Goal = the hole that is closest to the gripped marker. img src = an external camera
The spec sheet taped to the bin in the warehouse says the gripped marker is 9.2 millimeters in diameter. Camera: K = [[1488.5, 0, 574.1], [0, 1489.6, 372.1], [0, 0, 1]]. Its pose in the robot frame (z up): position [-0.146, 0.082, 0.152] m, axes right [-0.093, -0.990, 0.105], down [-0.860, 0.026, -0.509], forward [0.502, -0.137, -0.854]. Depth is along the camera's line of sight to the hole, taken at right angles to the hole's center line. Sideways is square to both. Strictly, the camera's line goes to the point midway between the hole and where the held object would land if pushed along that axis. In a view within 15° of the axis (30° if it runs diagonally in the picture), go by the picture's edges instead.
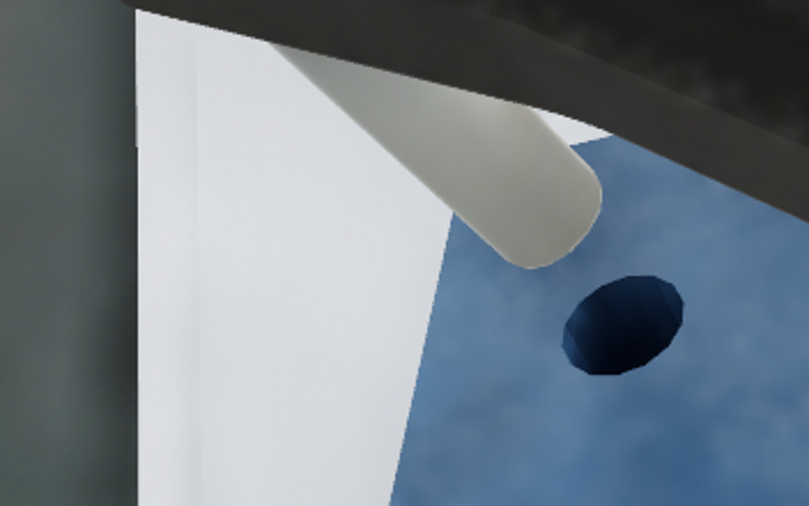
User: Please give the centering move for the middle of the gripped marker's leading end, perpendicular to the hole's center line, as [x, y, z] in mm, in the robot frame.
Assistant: [-2.3, -0.9, 1.0]

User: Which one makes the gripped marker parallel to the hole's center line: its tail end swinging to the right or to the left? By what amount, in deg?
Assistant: right, 14 degrees

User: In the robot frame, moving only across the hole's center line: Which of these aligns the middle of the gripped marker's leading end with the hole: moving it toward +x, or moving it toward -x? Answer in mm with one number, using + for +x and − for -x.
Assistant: -2

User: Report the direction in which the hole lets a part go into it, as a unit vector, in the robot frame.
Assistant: [-0.21, -0.45, -0.87]

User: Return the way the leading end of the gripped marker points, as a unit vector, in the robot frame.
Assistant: [-0.19, -0.66, -0.73]

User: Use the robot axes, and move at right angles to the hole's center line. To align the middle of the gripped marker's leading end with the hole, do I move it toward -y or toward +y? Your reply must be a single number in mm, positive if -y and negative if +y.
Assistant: 1

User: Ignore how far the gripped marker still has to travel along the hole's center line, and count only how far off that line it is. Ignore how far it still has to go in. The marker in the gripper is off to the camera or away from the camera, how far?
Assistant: Away from the camera, 3 mm.

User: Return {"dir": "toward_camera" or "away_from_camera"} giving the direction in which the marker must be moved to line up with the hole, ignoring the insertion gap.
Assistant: {"dir": "toward_camera"}

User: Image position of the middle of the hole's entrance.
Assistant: (622, 324)

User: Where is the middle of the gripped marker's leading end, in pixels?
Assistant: (557, 222)

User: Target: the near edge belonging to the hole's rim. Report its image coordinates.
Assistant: (645, 365)

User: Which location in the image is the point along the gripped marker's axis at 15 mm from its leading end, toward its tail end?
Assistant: (424, 94)

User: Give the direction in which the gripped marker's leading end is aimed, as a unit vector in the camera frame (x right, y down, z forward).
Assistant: [0.59, 0.52, 0.62]

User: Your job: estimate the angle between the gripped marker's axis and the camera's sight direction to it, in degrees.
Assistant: 56 degrees

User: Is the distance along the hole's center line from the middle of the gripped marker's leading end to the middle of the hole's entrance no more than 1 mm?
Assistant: no

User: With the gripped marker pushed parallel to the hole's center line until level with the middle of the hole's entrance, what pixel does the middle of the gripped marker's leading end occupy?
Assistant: (605, 307)

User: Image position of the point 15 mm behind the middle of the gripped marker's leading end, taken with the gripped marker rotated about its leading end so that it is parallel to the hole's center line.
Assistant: (471, 71)
